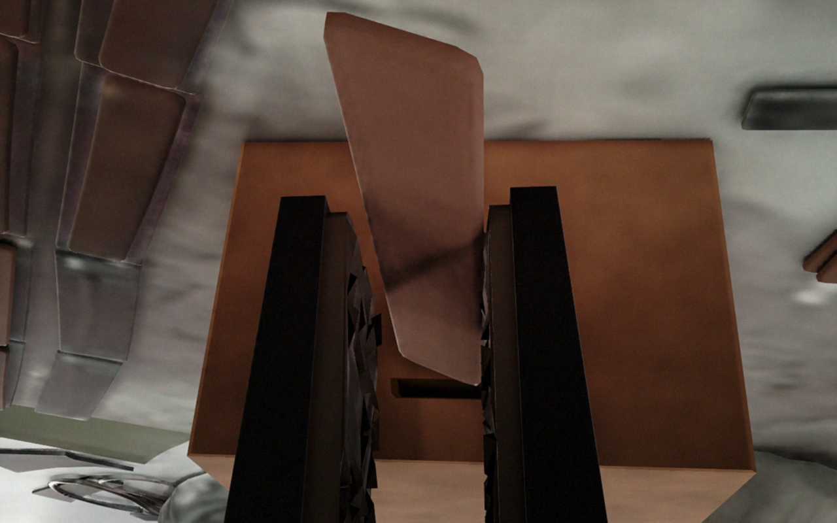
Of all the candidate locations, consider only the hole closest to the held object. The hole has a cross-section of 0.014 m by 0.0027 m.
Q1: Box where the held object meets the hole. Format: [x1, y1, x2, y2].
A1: [270, 180, 550, 460]
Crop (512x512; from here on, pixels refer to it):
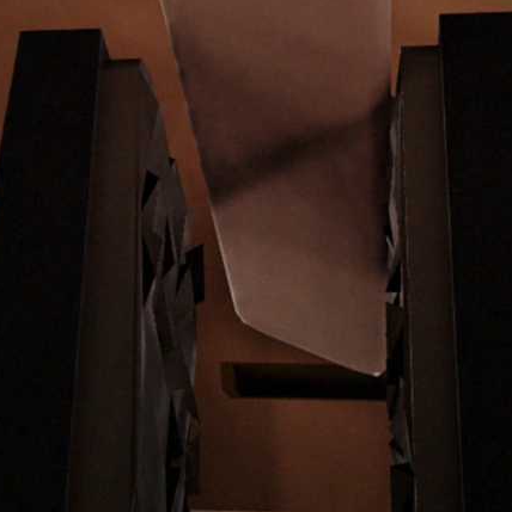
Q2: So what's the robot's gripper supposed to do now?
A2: Turn the held object 22° counterclockwise, as seen from its tail end. Then push it straight in.
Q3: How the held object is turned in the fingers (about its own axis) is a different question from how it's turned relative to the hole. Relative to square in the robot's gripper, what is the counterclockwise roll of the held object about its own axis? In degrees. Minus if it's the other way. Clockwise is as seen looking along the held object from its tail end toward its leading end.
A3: -24
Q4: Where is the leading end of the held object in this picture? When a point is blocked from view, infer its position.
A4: (311, 348)
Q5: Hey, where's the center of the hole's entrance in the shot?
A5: (318, 381)
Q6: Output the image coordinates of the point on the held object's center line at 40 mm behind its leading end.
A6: (275, 79)
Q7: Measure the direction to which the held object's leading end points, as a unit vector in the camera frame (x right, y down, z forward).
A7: [0.07, 0.46, 0.88]
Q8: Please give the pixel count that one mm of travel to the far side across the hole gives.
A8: 12.0
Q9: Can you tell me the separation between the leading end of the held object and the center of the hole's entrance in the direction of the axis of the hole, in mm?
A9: 9 mm
